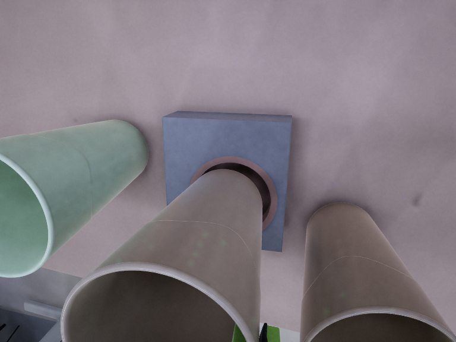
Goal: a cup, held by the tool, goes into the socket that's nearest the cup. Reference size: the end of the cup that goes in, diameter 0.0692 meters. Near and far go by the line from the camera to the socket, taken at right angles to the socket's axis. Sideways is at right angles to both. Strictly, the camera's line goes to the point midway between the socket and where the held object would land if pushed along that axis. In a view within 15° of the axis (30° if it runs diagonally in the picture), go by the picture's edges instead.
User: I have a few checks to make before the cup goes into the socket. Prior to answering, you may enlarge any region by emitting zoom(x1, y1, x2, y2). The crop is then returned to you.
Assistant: zoom(70, 82, 330, 342)
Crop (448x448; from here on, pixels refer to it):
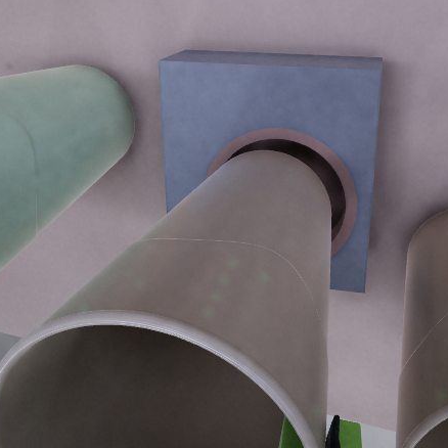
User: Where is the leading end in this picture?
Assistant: (268, 209)
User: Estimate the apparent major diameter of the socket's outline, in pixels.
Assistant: 133 px
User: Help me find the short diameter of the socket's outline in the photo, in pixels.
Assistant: 120 px
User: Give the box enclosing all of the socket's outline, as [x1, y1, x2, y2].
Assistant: [214, 138, 345, 261]
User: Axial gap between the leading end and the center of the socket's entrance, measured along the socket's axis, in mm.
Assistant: 5 mm
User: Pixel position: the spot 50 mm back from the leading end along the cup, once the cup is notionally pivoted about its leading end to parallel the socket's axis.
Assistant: (245, 256)
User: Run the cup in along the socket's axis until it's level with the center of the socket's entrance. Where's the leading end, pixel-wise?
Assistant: (270, 205)
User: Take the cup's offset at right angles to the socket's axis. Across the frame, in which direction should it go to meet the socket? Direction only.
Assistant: right
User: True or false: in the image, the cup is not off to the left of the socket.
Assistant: False
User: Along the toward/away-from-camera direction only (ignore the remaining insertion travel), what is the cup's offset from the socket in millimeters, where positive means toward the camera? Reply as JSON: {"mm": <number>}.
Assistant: {"mm": -3}
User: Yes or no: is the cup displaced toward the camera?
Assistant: No
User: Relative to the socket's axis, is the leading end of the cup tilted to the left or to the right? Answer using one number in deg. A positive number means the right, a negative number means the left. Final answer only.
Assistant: -0.1
